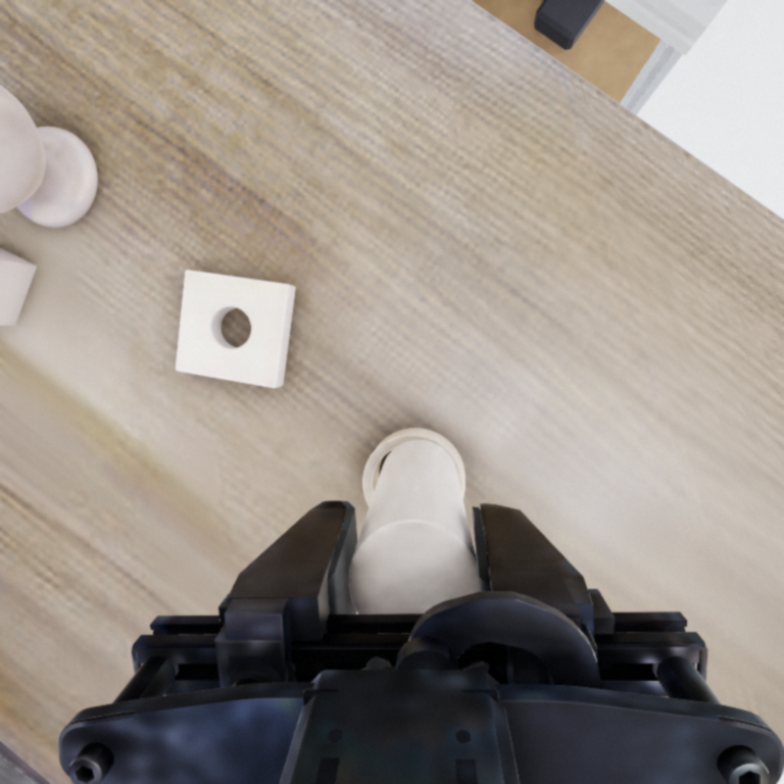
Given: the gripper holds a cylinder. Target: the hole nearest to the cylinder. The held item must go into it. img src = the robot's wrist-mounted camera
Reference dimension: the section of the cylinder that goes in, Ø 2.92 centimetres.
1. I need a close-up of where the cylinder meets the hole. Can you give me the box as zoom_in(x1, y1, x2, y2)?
zoom_in(290, 380, 520, 610)
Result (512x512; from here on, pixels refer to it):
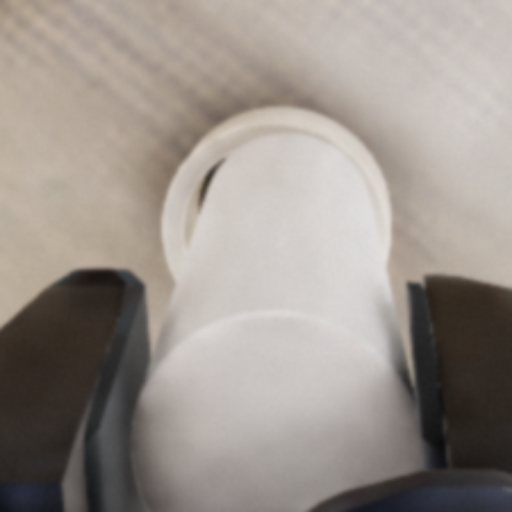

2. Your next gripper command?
Swing the cylinder's tail end 4.0° to the left, pivoting on its leading end. Move the cylinder 1.1 mm to the left and 5.2 mm away from the viewer. Then guide it straight in.

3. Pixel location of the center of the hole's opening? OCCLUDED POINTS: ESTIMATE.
(273, 234)

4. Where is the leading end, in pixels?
(287, 214)

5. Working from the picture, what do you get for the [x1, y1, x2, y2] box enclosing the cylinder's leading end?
[204, 132, 371, 295]

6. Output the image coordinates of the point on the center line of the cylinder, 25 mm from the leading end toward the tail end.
(284, 258)

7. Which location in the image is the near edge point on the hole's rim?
(304, 149)

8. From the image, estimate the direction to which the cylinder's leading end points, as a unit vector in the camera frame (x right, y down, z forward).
[0.07, -0.11, 0.99]

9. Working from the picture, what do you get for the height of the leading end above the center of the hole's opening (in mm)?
3.4

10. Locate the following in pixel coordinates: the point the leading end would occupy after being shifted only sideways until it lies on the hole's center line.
(271, 239)

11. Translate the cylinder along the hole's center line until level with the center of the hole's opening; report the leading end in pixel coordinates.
(289, 209)
